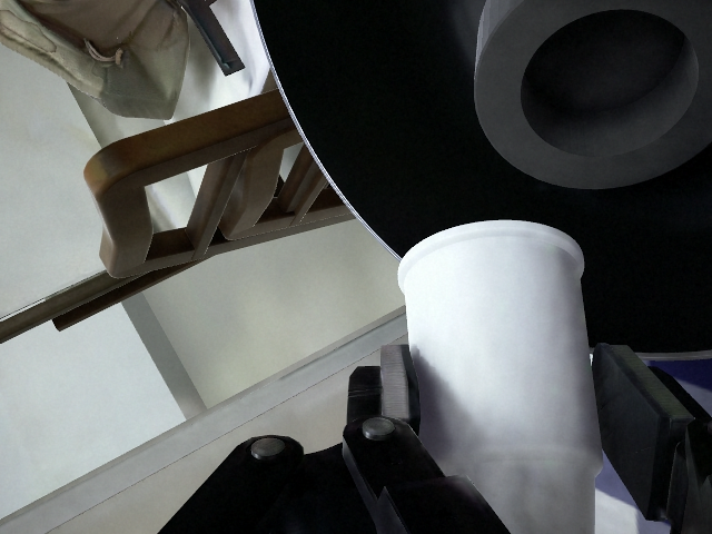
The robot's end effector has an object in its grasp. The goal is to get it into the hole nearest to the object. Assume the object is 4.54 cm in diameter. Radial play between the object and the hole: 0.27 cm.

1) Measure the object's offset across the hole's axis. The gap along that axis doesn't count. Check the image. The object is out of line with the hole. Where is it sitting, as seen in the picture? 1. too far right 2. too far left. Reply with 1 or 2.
2
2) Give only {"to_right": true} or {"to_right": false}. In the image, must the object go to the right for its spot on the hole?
{"to_right": true}
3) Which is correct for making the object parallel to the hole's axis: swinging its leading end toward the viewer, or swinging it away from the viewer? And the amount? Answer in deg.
away, 15 degrees
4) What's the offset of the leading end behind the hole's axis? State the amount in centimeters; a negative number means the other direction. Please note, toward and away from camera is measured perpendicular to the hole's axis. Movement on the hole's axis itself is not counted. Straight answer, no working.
0.24
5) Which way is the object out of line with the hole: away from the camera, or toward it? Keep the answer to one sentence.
It is out of line away from the camera.
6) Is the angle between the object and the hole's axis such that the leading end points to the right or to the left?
left
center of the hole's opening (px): [606, 89]
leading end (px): [488, 269]
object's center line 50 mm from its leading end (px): [510, 472]
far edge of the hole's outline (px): [605, 156]
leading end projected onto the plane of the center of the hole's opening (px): [495, 108]
